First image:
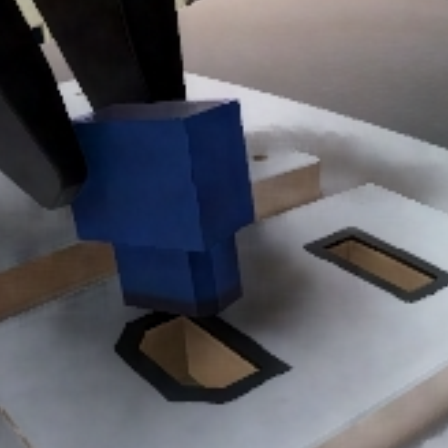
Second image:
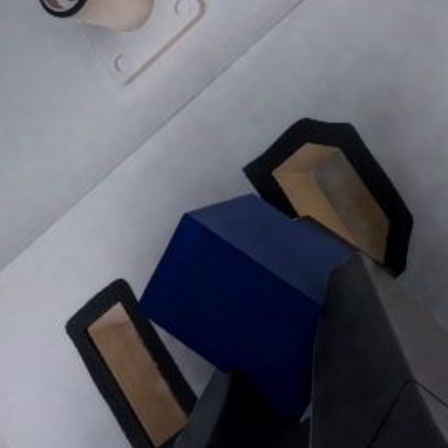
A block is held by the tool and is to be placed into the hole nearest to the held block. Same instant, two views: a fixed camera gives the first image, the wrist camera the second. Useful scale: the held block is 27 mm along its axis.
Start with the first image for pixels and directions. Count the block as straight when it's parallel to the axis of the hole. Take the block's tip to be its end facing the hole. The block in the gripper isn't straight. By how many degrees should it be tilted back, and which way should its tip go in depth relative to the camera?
7°, tip away from the camera
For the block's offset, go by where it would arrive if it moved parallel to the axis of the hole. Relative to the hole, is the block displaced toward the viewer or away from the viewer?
Away from the viewer
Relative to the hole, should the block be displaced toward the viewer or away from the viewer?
Toward the viewer
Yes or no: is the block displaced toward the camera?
No
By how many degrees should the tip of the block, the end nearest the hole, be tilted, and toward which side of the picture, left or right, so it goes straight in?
4° to the left
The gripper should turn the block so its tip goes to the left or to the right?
So the tip goes to the left.
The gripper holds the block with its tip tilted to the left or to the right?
The tip is tilted to the right.
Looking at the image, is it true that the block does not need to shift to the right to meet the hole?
No
